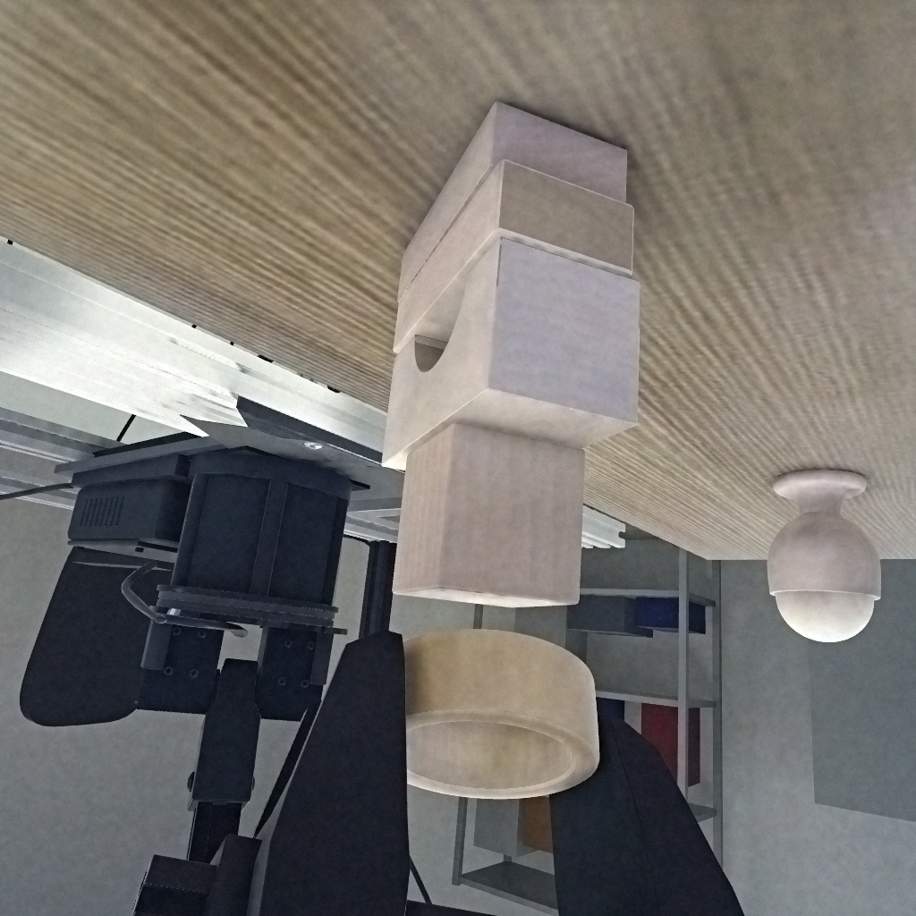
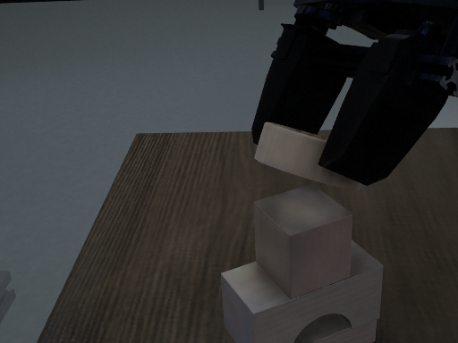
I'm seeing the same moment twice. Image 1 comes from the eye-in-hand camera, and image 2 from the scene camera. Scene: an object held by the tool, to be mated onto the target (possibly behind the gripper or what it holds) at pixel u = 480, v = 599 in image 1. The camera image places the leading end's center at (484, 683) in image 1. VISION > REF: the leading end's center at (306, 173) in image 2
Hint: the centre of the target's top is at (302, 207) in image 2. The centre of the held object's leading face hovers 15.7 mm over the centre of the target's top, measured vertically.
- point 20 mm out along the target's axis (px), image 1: (471, 705)
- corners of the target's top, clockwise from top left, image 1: (389, 593), (437, 587), (582, 605), (513, 608)
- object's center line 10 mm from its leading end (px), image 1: (482, 735)
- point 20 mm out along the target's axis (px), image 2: (302, 162)
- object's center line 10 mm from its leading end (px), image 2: (314, 148)
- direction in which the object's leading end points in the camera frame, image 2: [-0.28, 0.95, 0.12]
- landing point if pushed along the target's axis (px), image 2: (306, 208)
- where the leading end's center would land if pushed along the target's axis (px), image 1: (490, 600)
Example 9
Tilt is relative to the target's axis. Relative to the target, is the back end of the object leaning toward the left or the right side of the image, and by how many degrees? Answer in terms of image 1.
Toward the right side, 2 degrees
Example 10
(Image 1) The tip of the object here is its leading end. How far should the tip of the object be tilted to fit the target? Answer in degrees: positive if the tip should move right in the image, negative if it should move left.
+2°
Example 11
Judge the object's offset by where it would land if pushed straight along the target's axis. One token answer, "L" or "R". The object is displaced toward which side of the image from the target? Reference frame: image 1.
R
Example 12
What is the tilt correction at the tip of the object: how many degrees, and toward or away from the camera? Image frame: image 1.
28° toward the camera
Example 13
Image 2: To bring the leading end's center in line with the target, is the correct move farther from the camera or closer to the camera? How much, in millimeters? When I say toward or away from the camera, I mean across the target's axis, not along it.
farther, 1.2 mm
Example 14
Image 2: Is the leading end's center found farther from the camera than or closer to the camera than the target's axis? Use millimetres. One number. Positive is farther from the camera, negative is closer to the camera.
-1.2
